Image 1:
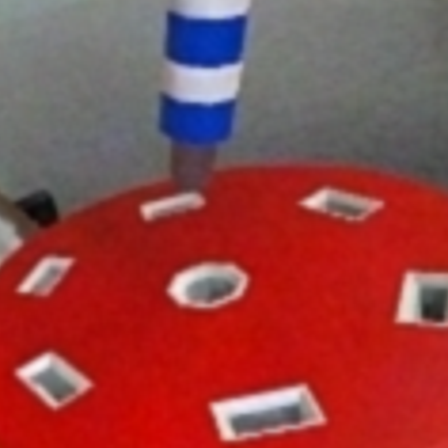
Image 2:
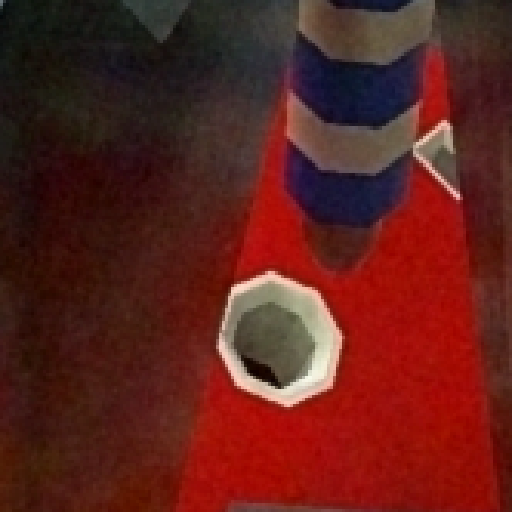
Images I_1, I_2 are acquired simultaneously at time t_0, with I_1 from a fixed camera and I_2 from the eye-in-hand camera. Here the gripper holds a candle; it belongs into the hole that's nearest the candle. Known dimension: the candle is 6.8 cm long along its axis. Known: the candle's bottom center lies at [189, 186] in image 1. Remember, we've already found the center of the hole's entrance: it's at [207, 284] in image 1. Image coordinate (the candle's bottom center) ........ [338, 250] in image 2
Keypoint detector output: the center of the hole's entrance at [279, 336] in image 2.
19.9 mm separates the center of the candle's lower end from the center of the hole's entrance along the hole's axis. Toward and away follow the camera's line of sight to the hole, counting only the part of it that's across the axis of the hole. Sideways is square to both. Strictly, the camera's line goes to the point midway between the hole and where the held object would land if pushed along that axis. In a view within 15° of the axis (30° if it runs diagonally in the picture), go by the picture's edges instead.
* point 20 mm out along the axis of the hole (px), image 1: [186, 192]
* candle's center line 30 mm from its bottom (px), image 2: [360, 34]
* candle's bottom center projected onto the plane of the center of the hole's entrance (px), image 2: [276, 360]
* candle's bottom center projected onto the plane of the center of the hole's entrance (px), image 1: [209, 276]

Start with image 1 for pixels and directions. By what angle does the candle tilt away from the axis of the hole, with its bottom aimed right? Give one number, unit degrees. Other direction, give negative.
-15

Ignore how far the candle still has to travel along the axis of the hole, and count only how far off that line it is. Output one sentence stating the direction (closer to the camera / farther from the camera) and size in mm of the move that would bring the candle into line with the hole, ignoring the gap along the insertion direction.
Move it 2.6 mm closer to the camera.

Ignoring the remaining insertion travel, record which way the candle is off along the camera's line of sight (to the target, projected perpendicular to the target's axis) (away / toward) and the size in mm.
Away, 2.6 mm

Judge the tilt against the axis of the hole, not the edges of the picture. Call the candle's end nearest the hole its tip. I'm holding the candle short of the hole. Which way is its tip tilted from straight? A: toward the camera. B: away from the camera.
B

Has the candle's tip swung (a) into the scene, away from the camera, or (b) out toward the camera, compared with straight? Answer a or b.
a

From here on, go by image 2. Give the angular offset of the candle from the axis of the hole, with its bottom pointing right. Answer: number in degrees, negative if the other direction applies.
15
